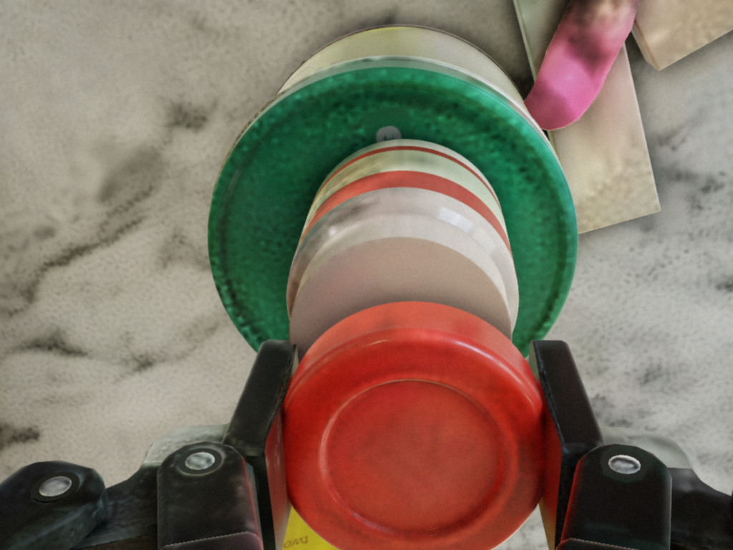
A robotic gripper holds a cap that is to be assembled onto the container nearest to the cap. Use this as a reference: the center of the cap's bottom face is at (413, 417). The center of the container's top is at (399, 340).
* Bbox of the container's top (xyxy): [288, 236, 512, 433]
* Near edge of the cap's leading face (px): (417, 300)
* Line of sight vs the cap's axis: 30°
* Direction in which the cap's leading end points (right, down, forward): [0.07, -0.35, 0.93]
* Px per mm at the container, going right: 5.6
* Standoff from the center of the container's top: 9.0 mm
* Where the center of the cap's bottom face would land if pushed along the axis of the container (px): (413, 390)
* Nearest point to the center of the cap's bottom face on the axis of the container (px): (398, 365)
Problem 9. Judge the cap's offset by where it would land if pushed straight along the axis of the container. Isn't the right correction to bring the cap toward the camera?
Yes
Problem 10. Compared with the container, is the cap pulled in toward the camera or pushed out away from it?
Pushed out
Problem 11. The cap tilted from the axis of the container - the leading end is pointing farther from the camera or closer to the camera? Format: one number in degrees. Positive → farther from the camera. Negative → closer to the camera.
+4
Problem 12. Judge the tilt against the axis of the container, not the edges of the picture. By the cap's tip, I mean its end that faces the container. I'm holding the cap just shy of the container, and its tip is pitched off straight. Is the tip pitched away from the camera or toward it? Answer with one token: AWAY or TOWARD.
AWAY
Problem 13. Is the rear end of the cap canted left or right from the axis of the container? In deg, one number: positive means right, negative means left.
-1
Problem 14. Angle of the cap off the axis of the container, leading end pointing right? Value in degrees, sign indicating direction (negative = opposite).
+1
